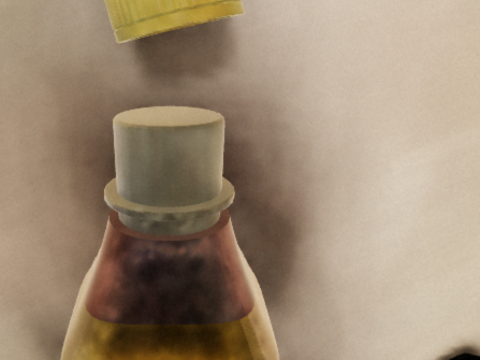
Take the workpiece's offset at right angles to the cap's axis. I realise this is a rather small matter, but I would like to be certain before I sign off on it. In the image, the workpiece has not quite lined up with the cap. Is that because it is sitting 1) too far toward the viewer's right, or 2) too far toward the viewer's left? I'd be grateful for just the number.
2

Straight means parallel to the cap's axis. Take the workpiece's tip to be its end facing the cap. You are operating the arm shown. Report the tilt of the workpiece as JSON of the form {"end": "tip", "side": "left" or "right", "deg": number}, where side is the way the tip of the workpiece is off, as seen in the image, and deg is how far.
{"end": "tip", "side": "right", "deg": 14.3}

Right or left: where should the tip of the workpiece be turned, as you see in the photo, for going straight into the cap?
left
